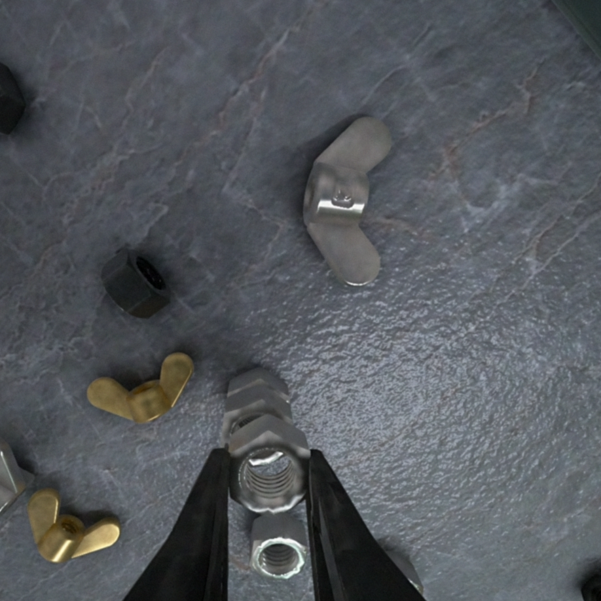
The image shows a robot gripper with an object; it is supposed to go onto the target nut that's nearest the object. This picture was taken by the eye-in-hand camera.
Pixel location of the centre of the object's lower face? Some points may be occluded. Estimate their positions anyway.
[268, 451]
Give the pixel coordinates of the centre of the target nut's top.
[256, 436]
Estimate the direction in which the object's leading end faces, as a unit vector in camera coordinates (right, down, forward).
[-0.01, -0.12, 0.99]
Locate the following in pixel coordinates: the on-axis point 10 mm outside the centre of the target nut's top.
[256, 457]
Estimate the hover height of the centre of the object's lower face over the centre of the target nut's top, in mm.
5.4 mm
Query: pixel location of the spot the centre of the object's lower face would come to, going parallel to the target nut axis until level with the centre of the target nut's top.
[267, 441]
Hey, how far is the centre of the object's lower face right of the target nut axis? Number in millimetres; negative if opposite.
3.9
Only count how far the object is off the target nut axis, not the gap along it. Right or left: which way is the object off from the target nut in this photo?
It's off to the right.
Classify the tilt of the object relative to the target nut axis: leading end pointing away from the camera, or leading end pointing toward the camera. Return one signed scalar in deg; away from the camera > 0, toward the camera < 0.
6.6
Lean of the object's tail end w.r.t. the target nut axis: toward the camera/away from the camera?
toward
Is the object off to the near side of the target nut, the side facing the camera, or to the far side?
far
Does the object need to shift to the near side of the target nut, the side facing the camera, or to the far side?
near
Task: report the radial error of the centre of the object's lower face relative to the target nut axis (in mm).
4.3 mm
